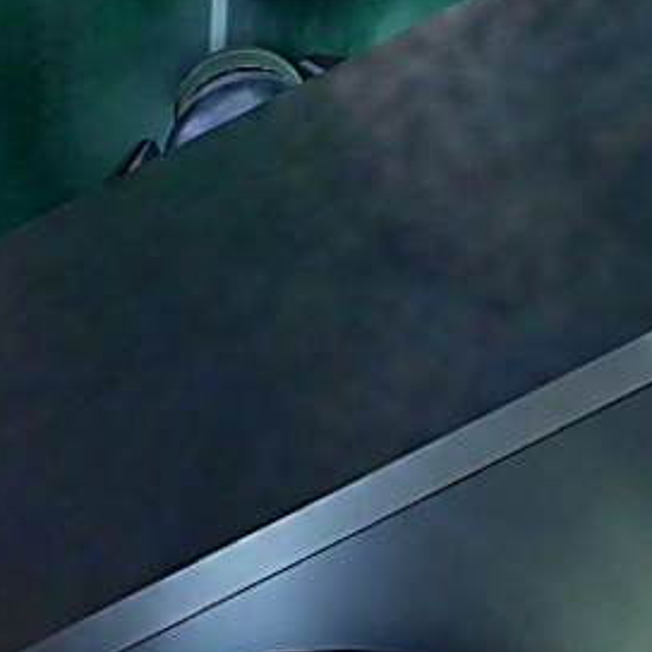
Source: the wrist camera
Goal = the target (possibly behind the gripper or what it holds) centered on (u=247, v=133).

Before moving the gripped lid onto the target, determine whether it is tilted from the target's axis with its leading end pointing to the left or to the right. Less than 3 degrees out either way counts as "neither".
neither
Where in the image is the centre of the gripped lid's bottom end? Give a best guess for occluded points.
(252, 153)
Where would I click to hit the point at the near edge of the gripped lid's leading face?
(235, 72)
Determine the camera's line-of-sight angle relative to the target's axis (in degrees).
21.1
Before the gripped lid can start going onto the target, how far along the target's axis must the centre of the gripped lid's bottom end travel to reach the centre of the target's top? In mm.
Hard to tell from this far: roughly 11 to 31 mm. A closer look would settle it.
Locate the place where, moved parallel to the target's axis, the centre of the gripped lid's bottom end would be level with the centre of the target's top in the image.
(249, 135)
